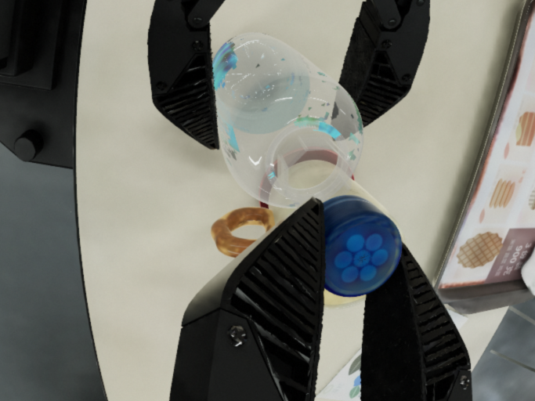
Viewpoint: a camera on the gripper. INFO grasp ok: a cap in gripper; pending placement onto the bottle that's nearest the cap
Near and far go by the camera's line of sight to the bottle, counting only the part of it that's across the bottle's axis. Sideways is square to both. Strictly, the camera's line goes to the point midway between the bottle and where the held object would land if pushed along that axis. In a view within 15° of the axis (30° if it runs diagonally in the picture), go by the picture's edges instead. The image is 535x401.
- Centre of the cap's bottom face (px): (341, 236)
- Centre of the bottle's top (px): (319, 179)
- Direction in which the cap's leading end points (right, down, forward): [-0.38, -0.22, 0.90]
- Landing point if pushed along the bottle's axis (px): (333, 222)
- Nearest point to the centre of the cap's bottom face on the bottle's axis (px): (327, 191)
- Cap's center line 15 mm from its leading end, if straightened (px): (357, 262)

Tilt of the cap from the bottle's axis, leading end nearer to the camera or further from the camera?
Further

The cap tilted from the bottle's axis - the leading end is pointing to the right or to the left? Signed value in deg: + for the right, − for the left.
-6

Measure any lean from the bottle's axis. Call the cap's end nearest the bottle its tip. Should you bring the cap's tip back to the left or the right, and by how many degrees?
The right, 6°

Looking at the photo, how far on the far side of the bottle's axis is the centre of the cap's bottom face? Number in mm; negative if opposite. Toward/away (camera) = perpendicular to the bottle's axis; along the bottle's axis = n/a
+19
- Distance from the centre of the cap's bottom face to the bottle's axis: 19 mm
